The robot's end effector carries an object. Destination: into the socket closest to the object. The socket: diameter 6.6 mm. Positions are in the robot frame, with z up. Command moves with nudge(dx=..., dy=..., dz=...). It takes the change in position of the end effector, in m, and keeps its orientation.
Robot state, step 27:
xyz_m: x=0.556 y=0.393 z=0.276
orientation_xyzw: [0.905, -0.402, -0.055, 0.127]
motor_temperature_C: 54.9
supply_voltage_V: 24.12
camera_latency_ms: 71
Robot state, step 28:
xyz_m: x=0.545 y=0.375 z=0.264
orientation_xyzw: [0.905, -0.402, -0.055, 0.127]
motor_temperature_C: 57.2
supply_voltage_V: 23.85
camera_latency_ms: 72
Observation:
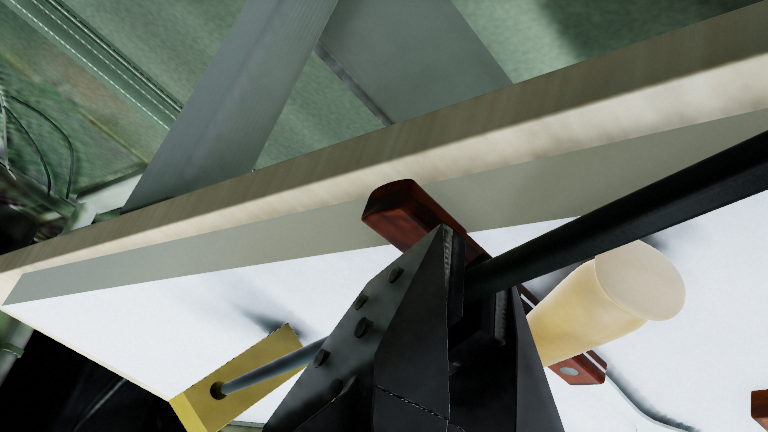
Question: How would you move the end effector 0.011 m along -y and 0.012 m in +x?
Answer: nudge(dx=0.012, dy=-0.011, dz=0.000)
